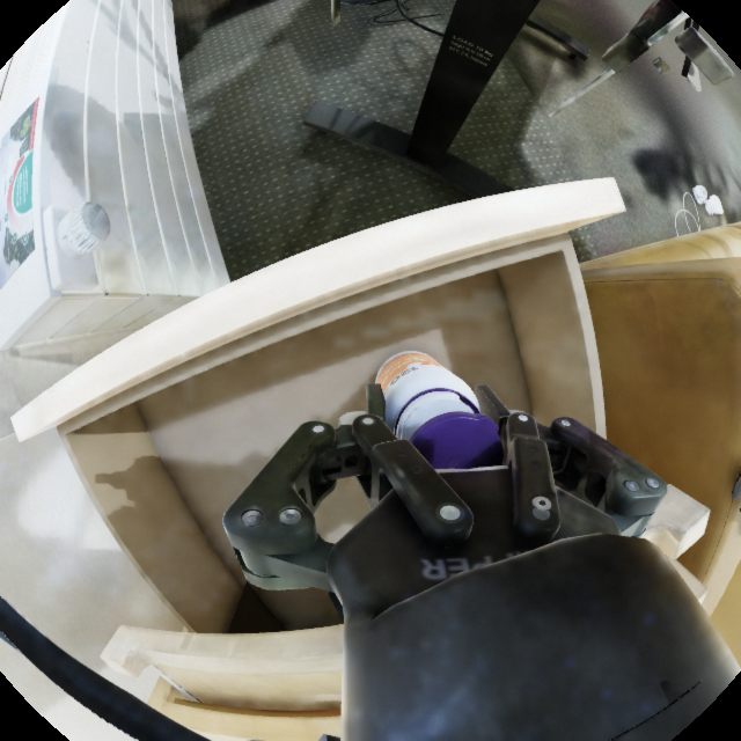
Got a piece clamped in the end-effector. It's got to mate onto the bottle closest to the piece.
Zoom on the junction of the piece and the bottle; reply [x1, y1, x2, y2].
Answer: [380, 340, 580, 540]
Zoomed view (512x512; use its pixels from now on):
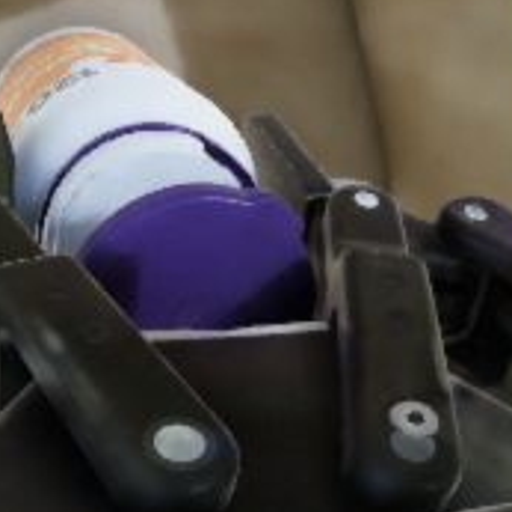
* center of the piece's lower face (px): [188, 305]
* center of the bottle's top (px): [159, 252]
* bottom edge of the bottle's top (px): [151, 345]
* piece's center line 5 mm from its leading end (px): [198, 320]
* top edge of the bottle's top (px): [165, 149]
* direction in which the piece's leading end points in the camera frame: [-0.04, -0.17, 0.98]
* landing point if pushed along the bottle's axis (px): [158, 255]
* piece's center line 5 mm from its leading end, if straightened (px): [197, 320]
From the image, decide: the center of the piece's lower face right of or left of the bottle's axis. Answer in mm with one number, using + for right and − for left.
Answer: -0.1
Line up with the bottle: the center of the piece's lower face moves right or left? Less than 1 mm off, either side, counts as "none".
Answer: none
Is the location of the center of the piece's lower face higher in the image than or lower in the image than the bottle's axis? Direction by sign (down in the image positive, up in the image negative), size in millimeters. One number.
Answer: 0.5
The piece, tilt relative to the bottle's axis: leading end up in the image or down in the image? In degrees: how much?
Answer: 0°
